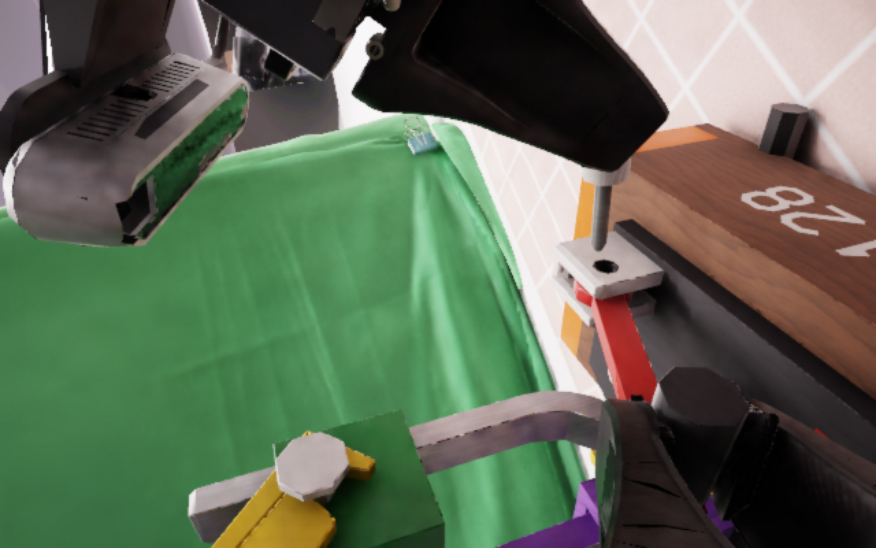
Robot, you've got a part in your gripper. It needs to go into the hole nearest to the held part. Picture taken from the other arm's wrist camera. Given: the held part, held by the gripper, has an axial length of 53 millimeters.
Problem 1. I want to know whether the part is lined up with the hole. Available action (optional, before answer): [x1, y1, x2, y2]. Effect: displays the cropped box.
[500, 120, 670, 290]
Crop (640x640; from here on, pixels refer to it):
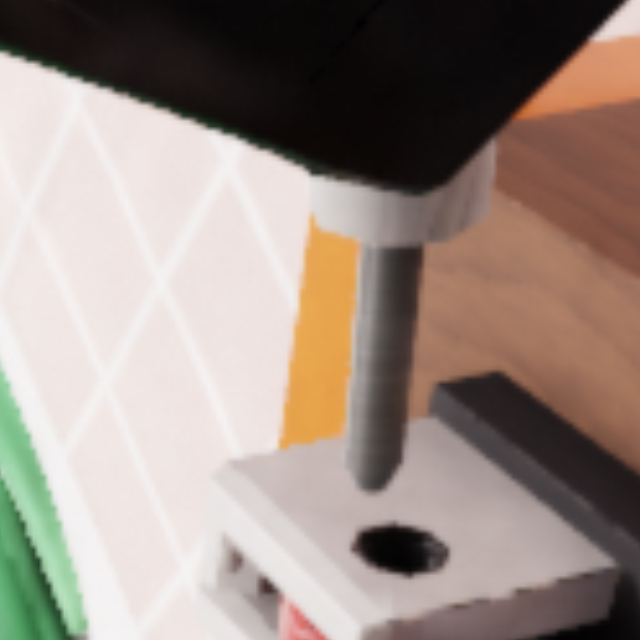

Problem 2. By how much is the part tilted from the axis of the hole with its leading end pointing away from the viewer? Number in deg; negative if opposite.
2

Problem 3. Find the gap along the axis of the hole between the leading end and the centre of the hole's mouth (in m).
0.006 m

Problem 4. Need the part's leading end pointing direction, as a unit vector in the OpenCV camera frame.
[0.10, 0.81, 0.57]

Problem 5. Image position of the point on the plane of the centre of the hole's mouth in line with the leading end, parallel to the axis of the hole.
[360, 544]

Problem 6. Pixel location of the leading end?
[370, 487]

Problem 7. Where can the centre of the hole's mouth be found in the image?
[400, 550]

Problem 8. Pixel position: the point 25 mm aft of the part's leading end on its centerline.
[394, 222]

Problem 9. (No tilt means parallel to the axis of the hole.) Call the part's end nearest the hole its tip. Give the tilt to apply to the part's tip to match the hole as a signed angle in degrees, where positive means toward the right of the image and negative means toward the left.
-4°

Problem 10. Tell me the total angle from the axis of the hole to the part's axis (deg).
4°
